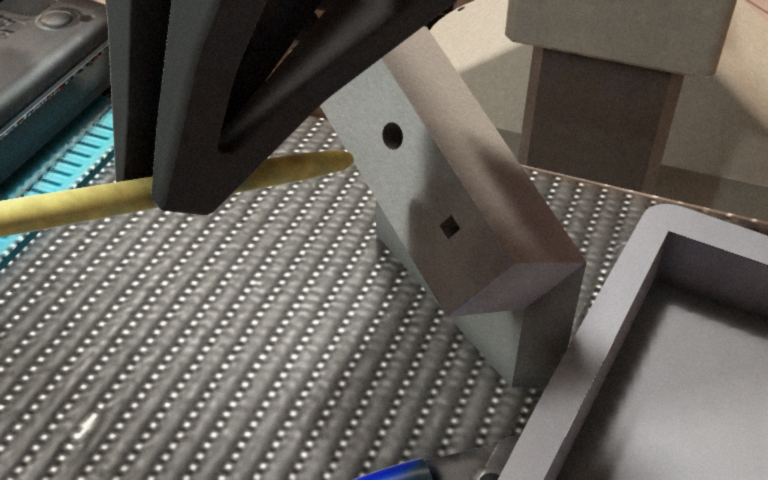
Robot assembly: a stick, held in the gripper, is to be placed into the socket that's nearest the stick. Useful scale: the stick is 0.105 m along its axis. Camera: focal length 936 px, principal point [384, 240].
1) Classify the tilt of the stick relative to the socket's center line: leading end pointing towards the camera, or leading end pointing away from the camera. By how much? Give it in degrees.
4 deg towards
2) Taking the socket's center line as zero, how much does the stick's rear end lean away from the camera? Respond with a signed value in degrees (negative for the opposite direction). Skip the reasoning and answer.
4
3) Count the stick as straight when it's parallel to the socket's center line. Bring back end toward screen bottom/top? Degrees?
Toward screen top, 12°
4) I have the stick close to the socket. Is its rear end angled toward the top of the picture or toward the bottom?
Bottom
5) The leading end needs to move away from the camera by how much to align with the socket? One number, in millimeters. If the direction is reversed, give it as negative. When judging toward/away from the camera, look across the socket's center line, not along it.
6
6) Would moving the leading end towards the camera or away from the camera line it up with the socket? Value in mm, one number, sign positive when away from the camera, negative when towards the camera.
6
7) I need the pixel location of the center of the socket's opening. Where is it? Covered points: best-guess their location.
[392, 135]
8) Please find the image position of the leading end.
[349, 158]
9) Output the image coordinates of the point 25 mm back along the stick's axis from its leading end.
[273, 171]
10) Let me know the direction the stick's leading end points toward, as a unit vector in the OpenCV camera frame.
[0.64, -0.18, 0.74]
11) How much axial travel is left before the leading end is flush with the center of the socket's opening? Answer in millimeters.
24 mm
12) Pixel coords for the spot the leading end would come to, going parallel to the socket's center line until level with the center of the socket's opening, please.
[405, 166]
